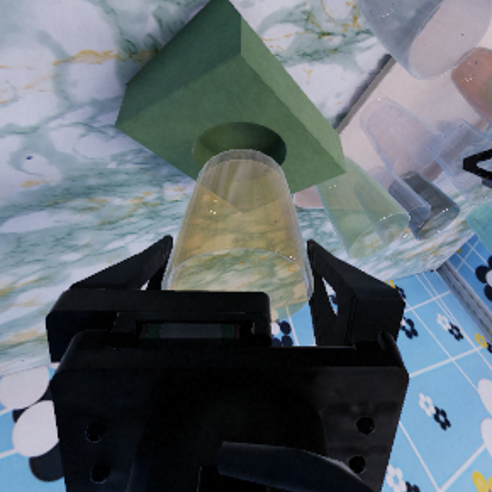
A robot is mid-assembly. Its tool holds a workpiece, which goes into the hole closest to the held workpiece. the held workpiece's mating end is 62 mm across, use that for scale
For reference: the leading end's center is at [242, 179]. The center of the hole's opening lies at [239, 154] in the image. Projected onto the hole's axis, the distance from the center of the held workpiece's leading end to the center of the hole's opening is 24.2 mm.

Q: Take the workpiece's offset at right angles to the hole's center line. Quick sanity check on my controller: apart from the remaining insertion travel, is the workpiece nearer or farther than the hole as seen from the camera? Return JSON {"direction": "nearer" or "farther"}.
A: {"direction": "nearer"}
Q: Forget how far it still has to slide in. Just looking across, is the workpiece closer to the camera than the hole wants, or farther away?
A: closer
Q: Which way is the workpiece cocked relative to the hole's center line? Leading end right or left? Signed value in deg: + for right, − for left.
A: 1
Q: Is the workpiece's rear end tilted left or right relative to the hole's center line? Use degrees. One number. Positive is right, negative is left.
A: -1
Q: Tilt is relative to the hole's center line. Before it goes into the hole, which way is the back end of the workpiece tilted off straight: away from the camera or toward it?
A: The back end is tilted 11° toward the camera.
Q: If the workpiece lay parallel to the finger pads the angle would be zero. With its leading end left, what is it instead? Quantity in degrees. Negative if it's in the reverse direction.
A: 1
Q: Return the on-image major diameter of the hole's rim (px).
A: 94 px
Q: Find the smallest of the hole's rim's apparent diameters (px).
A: 59 px
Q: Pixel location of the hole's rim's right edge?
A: [286, 154]
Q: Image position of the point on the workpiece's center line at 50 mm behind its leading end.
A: [240, 243]
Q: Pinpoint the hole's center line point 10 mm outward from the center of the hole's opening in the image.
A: [239, 165]
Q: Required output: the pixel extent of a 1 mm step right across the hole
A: 1.4
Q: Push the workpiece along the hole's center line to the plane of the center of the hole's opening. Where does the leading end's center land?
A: [242, 151]
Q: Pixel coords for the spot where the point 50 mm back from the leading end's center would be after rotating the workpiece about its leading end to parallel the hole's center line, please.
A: [241, 252]
